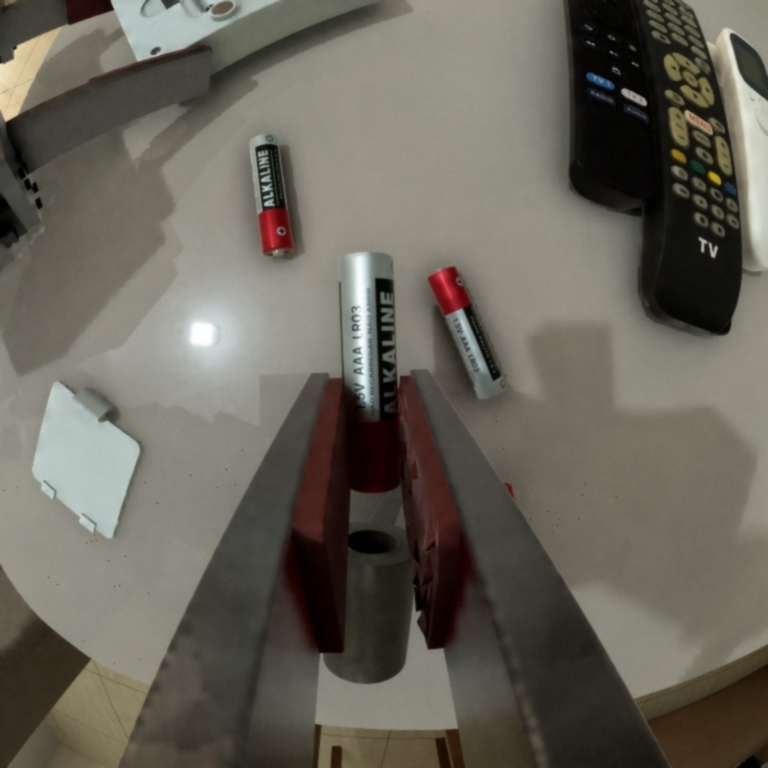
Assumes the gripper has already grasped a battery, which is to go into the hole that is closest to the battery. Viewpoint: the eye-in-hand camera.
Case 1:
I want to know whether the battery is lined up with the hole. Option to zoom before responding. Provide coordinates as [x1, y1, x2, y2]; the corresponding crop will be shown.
[240, 220, 580, 560]
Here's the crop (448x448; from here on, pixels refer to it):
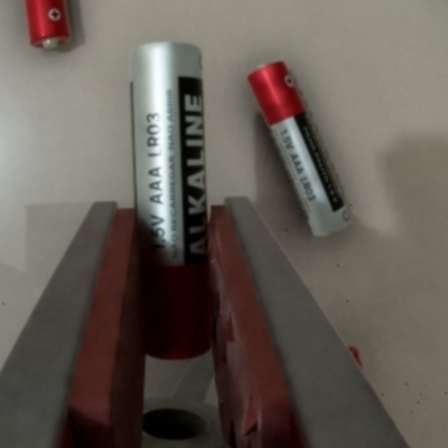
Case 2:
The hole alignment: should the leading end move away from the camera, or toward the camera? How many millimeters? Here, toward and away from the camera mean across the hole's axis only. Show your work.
Leading end at (177, 355), hole at (172, 423)
Gap along the axis ≈ 12.8 mm
Pushed straight in, it lands at (172, 431)
Its miss has a component of 8.3 px toward the camera
Scale that way ≈ 2.94 px/mm
Offset = 8.3 / 2.94 = 2.8 mm
=> 2.8 mm away
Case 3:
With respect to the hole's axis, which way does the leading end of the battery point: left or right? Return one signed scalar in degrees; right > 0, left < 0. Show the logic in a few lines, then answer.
Leading end at (177, 355)
30 mm back along its center line: (168, 149)
If it were straight, that would be at (189, 149)
The difference has a component of 20.8 px left
At about 7.2 px/mm, that's 20.8 / 7.2 = 2.9 mm
Its tail end leans asin(2.9 / 30) = 6° that way, so its leading end points right
=> 6
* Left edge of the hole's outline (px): (138, 421)
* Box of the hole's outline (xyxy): [138, 408, 206, 440]
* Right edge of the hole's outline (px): (206, 425)
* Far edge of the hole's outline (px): (173, 408)
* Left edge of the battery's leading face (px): (143, 356)
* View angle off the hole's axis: 62 degrees
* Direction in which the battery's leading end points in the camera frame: [0.04, 0.99, 0.10]
